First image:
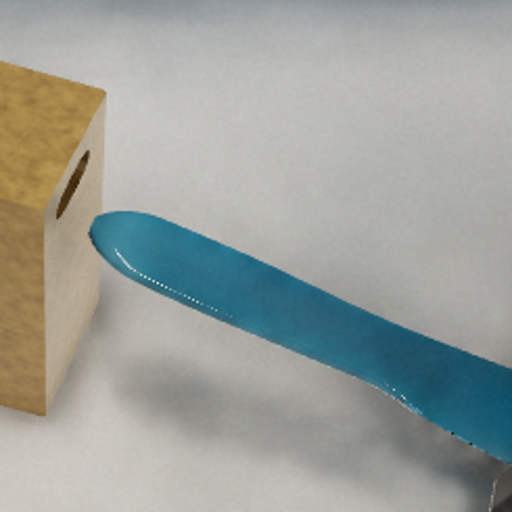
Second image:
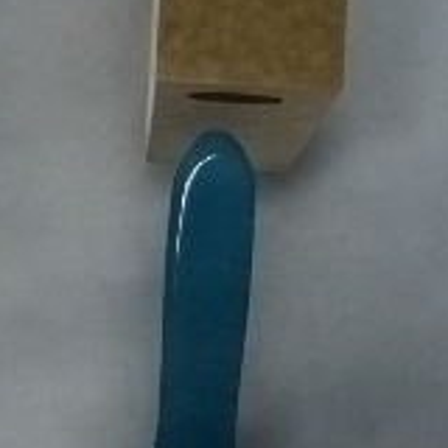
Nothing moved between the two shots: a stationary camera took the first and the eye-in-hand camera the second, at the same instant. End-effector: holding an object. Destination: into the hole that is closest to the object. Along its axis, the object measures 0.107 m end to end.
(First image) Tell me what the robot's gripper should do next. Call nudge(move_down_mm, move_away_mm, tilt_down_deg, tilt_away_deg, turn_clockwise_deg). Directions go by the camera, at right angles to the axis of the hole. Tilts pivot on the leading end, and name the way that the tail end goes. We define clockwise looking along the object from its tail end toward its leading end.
nudge(-4.9, -2.2, -8, -9, 0)
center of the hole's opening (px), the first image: (73, 183)
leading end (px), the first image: (91, 224)
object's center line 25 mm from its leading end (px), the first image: (251, 293)
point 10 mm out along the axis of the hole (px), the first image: (140, 202)
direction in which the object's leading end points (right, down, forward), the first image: [-0.91, -0.38, -0.15]
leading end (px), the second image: (217, 131)
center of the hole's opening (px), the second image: (235, 98)
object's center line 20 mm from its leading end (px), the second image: (209, 265)
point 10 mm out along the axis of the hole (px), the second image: (232, 166)
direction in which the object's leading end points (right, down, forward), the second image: [0.05, -0.99, -0.16]
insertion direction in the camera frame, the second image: [0.05, -1.00, 0.04]
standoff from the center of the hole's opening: 3.6 mm
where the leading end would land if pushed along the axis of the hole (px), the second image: (218, 108)
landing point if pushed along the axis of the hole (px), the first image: (68, 218)
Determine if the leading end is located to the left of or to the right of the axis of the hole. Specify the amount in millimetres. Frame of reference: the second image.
2.4 mm left
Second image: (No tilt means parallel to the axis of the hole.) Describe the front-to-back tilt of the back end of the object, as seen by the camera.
Leaning away from the camera
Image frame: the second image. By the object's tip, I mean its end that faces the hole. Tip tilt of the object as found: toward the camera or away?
As found, the tip is tilted 12° toward the camera.
